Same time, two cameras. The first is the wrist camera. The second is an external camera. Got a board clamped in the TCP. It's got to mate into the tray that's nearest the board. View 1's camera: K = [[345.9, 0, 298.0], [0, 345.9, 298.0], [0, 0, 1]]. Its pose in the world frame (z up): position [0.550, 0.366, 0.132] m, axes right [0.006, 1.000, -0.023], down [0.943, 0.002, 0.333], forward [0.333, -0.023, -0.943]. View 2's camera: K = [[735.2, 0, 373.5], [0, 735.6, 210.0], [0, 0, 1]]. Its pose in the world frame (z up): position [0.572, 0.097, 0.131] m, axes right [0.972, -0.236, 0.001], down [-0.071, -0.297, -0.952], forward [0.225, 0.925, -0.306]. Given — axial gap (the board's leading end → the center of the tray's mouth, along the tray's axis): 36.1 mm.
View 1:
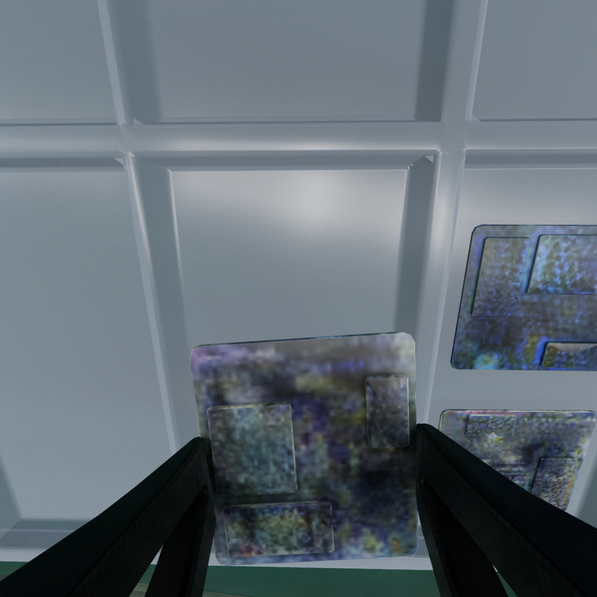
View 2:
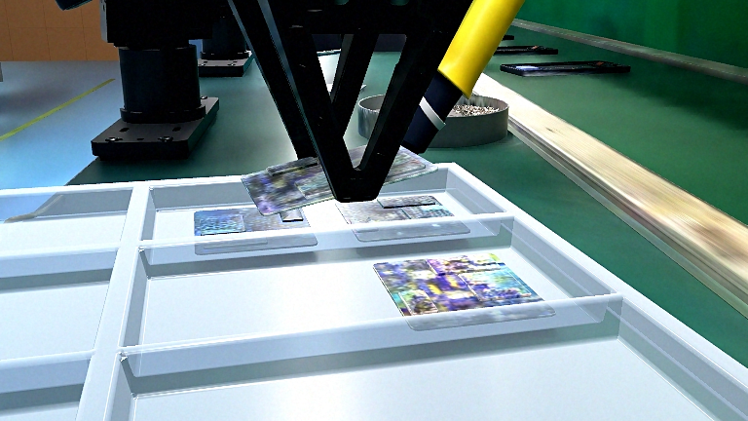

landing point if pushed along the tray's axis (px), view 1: (308, 380)
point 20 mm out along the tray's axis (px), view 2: (358, 219)
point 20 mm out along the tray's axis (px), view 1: (285, 436)
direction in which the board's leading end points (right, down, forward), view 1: [0.01, -0.16, 0.99]
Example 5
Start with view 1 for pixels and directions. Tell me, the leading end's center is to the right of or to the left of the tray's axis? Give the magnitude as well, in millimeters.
7.2 mm right
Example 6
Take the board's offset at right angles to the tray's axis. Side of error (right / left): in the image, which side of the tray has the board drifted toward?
Right
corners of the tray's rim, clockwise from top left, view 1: (133, 154), (439, 152), (390, 558), (194, 554)
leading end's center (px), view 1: (309, 454)
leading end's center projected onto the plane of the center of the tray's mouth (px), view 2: (335, 262)
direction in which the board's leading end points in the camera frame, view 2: [0.17, 0.93, 0.33]
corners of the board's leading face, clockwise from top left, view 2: (239, 178), (390, 141), (441, 170), (262, 218)
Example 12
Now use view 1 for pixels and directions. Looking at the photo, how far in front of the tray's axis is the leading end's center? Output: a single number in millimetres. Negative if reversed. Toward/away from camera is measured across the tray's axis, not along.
8.3
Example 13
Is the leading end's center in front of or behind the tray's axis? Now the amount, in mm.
8.3 mm in front
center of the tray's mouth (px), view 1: (288, 398)
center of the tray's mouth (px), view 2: (359, 267)
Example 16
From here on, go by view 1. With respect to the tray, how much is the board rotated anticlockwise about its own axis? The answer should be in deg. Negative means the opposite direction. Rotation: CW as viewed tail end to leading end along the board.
4
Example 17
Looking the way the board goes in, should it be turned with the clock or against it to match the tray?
With it
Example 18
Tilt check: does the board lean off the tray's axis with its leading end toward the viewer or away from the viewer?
away
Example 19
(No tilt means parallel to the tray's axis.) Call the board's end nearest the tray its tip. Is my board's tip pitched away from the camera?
Yes.
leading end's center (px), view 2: (334, 175)
